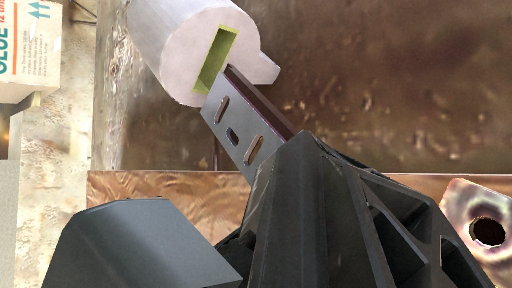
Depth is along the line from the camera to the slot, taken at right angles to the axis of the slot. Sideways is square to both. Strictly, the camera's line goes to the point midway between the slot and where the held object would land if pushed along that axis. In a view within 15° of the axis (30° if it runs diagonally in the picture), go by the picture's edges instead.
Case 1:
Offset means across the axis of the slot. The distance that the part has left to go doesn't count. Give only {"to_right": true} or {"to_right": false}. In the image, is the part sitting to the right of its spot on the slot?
{"to_right": false}
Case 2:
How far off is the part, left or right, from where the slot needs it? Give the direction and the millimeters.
6.8 mm left
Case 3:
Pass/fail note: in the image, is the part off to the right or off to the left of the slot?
Off to the left
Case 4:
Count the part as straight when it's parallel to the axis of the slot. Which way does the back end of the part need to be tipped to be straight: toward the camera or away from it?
The back end needs to be tipped away from the camera.
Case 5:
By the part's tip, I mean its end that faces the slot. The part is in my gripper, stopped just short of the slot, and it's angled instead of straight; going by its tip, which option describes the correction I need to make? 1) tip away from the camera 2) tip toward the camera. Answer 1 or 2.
2
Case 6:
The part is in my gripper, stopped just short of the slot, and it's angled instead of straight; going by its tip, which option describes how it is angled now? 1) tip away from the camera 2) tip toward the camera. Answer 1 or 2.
1
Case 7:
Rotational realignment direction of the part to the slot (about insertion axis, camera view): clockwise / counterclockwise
counterclockwise
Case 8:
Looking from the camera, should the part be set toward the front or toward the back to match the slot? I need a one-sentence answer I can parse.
It should be set toward the front.
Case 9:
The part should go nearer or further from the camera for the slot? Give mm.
Nearer, 1.7 mm.
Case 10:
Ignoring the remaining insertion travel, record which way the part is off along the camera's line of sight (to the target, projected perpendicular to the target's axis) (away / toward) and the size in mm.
Away, 1.7 mm
